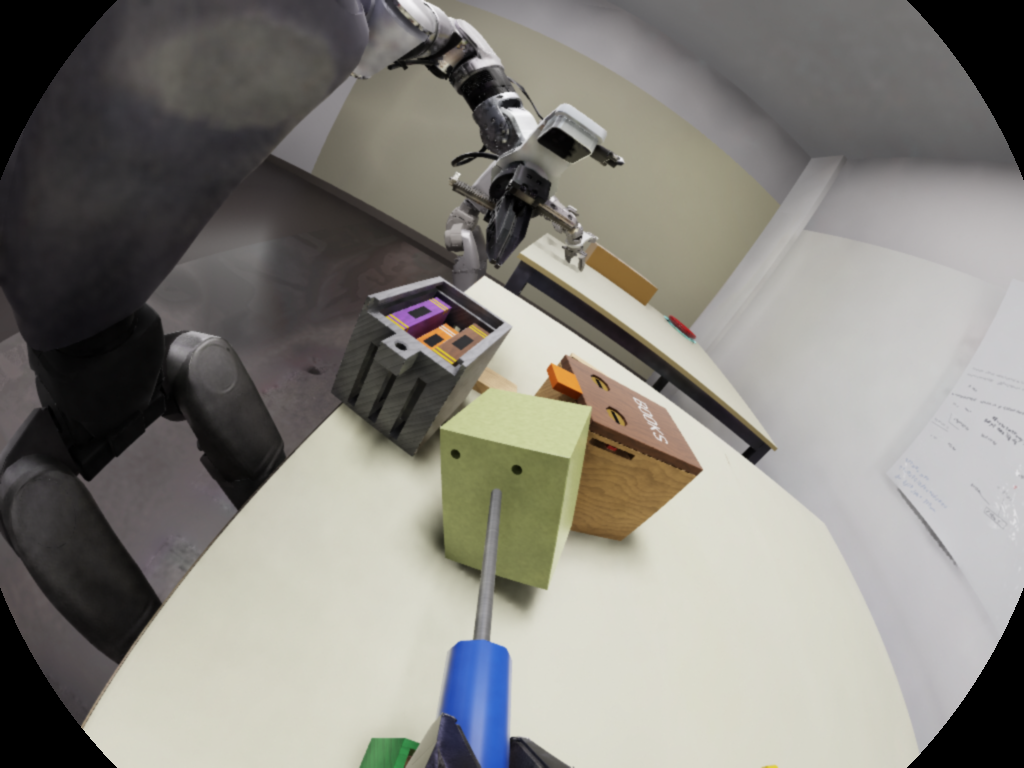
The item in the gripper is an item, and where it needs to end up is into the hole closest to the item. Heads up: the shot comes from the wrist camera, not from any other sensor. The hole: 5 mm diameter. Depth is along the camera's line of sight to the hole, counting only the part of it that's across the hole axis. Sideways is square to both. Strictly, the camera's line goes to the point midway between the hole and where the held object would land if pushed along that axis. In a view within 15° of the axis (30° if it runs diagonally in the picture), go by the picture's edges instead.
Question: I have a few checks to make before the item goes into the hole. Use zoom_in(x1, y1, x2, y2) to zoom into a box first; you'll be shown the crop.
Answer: zoom_in(440, 430, 560, 550)
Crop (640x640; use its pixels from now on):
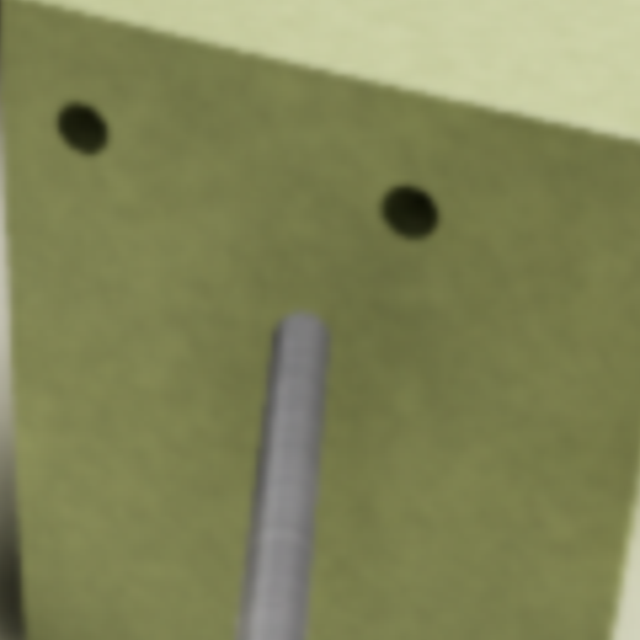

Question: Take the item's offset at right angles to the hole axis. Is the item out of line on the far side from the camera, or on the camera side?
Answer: On the far side from the camera, 3.0 mm.

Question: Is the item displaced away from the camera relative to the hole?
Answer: Yes

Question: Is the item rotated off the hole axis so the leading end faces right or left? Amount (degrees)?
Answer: 16° left

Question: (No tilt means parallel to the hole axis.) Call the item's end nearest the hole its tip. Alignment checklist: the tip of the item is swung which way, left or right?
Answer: left

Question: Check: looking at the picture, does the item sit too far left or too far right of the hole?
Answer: Too far left

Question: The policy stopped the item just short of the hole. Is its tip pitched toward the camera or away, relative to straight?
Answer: Its tip is pitched away from the camera.

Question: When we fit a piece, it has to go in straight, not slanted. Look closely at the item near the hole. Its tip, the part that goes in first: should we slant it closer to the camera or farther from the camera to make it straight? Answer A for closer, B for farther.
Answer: A
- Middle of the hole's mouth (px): [409, 212]
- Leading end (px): [302, 324]
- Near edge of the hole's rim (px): [423, 191]
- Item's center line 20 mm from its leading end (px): [286, 483]
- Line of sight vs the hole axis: 36°
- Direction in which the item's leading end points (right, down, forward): [0.02, -0.30, 0.95]
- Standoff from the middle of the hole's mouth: 15.9 mm
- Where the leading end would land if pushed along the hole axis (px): [374, 223]
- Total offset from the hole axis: 3.6 mm
